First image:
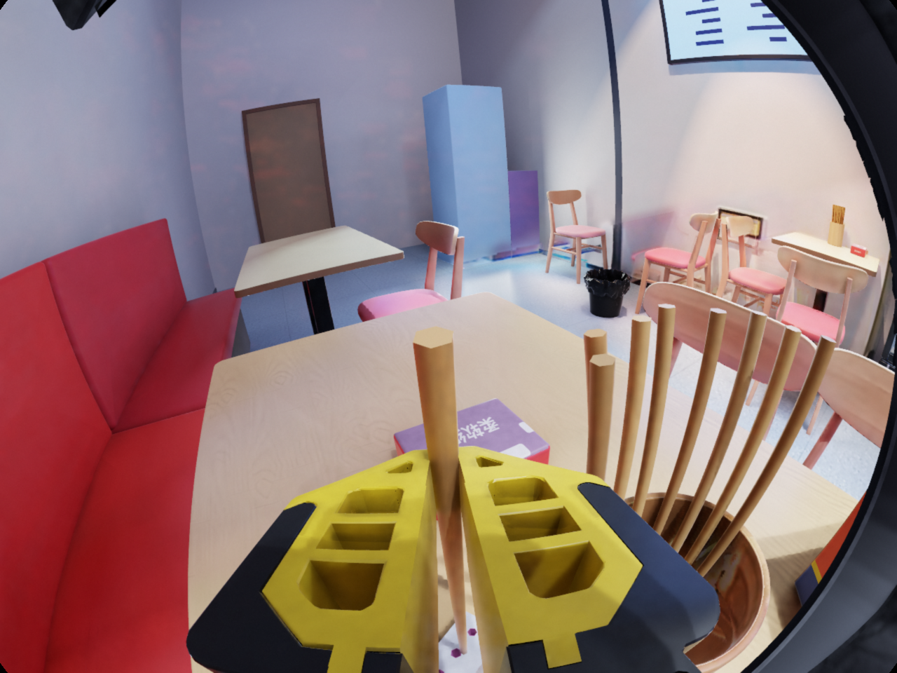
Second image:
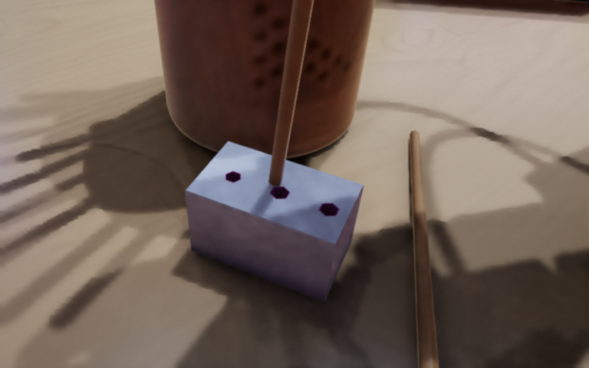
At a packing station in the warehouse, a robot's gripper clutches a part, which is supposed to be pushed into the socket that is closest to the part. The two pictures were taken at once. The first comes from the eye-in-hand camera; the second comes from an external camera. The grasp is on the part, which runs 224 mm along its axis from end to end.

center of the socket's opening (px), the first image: x=456, y=653
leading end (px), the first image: x=463, y=651
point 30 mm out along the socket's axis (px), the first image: x=452, y=638
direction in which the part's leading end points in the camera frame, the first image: [0.05, 0.86, 0.50]
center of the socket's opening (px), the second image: x=279, y=192
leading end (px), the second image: x=275, y=181
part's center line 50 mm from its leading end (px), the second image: x=295, y=50
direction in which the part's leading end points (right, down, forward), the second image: [-0.14, 0.76, 0.64]
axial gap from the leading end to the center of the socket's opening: 0.8 mm
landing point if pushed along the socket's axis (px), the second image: x=275, y=183
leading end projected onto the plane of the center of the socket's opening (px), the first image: x=463, y=651
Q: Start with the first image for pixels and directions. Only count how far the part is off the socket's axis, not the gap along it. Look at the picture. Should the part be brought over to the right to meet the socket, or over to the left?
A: left
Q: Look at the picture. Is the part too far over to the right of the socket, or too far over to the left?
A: right
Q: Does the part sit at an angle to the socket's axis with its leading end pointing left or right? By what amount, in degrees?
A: left, 0.8°
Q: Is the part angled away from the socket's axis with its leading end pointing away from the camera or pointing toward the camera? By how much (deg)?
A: away, 4.9°
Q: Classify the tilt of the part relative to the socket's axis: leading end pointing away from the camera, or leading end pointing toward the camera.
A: away
